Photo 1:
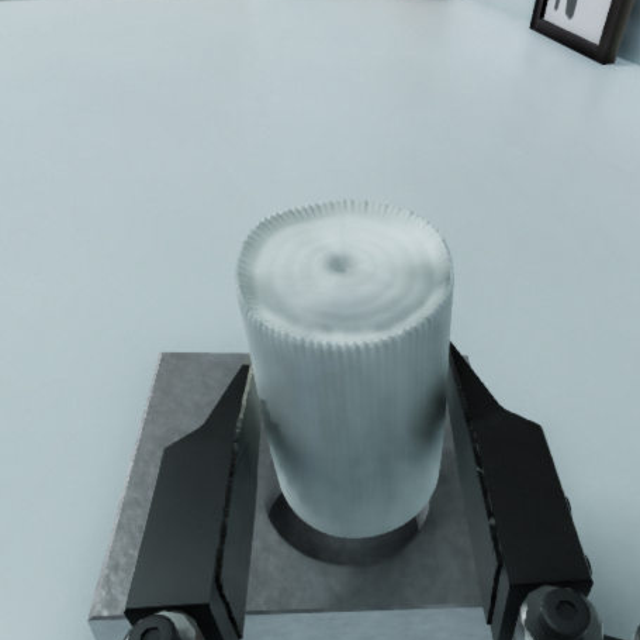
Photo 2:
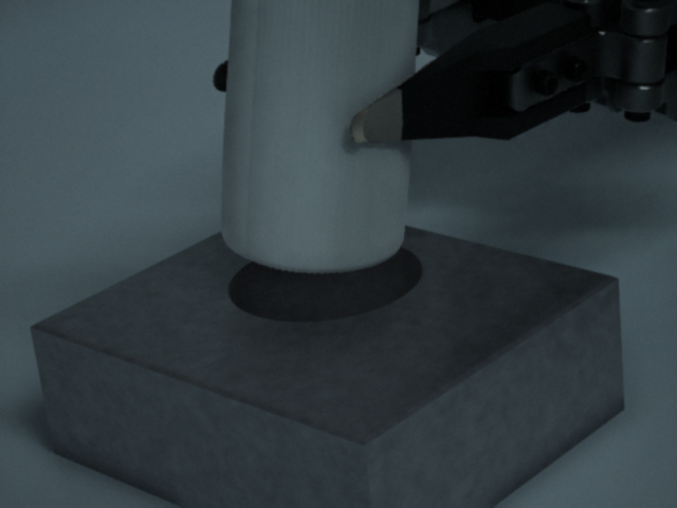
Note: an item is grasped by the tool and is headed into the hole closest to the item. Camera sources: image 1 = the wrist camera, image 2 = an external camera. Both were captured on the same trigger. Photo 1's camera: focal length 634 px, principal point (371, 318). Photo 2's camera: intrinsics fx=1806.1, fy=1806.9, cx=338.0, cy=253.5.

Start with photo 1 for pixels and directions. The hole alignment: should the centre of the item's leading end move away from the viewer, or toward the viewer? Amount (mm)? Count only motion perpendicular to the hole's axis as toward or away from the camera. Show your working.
Photo 1: leading end at (358, 464), hole at (347, 485)
Photo 2: leading end at (312, 241), hole at (325, 278)
Let g be the gap along the axis, d the offset away from photo 1's camera, and s the offset to the right in photo 1
s ≈ 2.2 mm
In photo 1 it looks 5.1 mm out along the axis: 0.59 g + 0.81 d - 0.01 s = 5.1
In photo 2 it looks 7.9 mm out along the axis: 0.91 g - 0.25 d + 0.33 s = 7.9
Solving: g = 8.0 mm, d = 0.5 mm
Answer: 0.5 mm toward
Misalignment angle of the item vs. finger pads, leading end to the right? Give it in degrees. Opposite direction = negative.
0
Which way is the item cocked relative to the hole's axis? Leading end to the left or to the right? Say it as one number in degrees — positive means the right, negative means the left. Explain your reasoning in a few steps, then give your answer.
Leading end at (358, 464)
50 mm back along its center line: (347, 316)
If it were straight, that would be at (377, 295)
The difference has a component of 27.5 px to the left
At about 5.48 px/mm, that's 27.5 / 5.48 = 5.0 mm
Its back end leans asin(5.0 / 50) = 6° that way, so its leading end points to the right
Answer: 6
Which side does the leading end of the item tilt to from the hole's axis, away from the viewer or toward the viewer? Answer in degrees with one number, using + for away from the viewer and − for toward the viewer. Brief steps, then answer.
If it were straight, the item would be seen about 38° from end-on
It's seen about 31° from end-on
Its back end leans 38 - 31 = 7° toward the viewer, so its leading end points away from the viewer
Answer: 7
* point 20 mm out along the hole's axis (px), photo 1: (352, 431)
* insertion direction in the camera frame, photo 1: [-0.08, 0.77, 0.63]
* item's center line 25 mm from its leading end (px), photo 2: (318, 128)
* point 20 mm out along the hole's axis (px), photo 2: (314, 189)
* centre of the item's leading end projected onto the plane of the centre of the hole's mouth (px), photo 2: (316, 276)
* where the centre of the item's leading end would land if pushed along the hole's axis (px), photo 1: (356, 485)
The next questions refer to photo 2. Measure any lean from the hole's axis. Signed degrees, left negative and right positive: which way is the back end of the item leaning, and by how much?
+9°
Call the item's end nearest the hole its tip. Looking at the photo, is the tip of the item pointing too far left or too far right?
It's pointing too far left.
